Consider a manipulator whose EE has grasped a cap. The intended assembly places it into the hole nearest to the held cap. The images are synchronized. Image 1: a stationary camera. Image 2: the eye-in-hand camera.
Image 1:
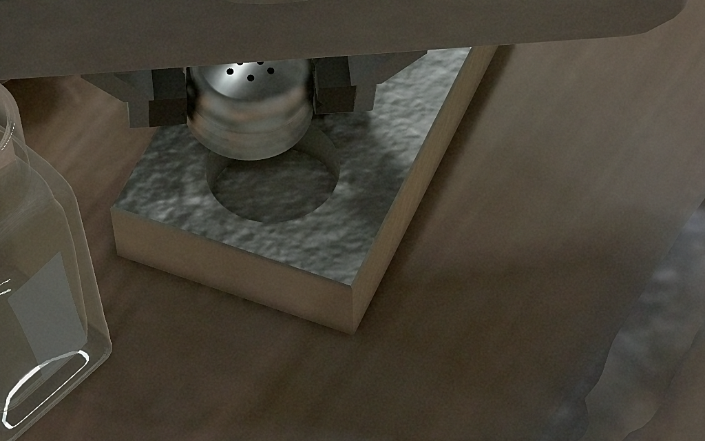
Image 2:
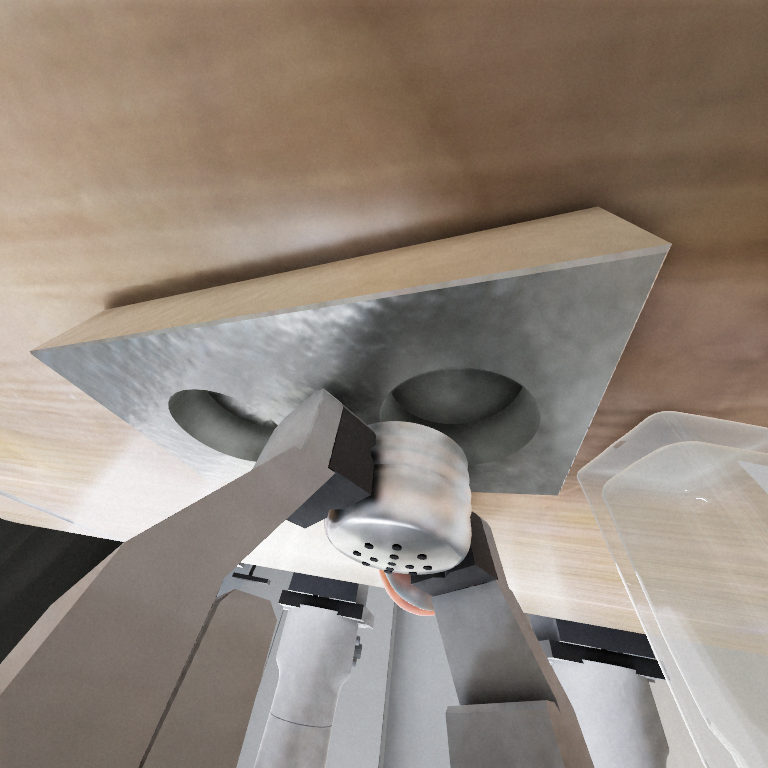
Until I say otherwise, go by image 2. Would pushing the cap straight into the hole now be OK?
Not yet. Swing the cap's tail end 5° further from the camera, pivoting on its leading end. Move the cap 11.9 mm to the right and 14.8 mm nearer to the camera. Then slide it straight in.
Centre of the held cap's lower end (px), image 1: x=248, y=106
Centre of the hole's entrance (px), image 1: x=273, y=168
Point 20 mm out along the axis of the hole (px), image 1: x=269, y=118
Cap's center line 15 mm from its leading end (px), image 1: x=249, y=71
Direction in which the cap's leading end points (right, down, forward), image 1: [-0.05, 0.54, 0.84]
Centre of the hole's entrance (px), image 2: x=454, y=426
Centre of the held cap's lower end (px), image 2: x=402, y=464
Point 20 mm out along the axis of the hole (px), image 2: x=459, y=522
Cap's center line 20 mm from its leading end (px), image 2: x=393, y=549
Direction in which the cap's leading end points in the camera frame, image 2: [0.14, -0.63, 0.77]
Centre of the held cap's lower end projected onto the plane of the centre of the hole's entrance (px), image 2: x=403, y=457
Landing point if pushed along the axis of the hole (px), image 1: x=248, y=112
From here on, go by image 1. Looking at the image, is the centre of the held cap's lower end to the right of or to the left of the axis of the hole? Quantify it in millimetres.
Left, 5.0 mm
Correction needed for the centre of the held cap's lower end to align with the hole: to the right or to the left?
Right
